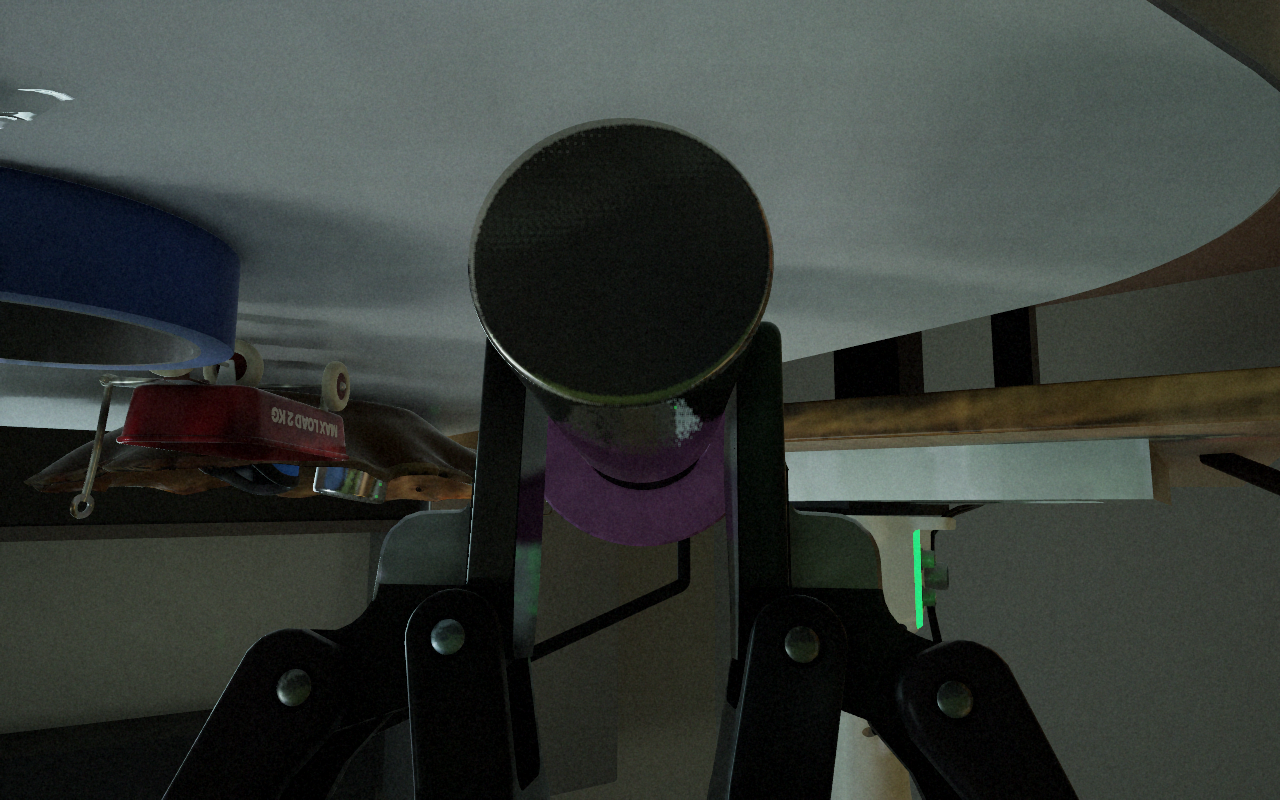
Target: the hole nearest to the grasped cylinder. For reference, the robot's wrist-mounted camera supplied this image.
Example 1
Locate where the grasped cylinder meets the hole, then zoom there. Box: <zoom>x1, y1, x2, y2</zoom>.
<zoom>500, 110, 930, 540</zoom>
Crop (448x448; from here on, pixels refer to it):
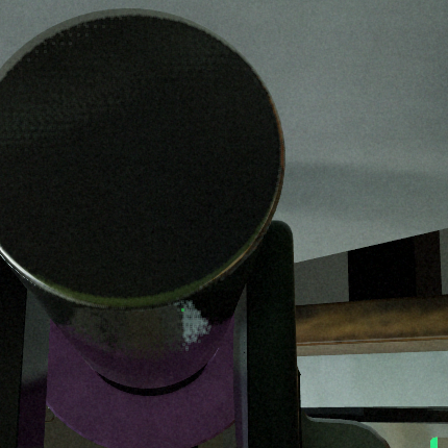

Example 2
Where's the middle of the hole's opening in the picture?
[149, 321]

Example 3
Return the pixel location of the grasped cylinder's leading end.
[147, 306]

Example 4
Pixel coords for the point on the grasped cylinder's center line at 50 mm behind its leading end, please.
[137, 237]

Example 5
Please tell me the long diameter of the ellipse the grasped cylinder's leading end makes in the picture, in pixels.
165 px

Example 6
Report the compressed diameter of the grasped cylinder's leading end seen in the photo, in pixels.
161 px

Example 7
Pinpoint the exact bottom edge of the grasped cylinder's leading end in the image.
[146, 388]

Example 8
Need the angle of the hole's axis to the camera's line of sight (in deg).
6.7 degrees

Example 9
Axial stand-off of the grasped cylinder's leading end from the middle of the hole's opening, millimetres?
Unclear when looking along the axis: roughly 23 to 43 mm. A side view would help.

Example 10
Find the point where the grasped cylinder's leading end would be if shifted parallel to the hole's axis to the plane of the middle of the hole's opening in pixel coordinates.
[147, 324]

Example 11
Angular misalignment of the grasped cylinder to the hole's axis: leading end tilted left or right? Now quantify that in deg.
right, 1.2 degrees

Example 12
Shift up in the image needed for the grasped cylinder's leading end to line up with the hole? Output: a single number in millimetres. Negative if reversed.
+1

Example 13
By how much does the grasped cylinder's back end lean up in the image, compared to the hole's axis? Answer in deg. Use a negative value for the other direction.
+3.2

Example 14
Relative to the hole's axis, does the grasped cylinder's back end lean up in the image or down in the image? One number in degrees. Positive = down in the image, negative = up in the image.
-3.2
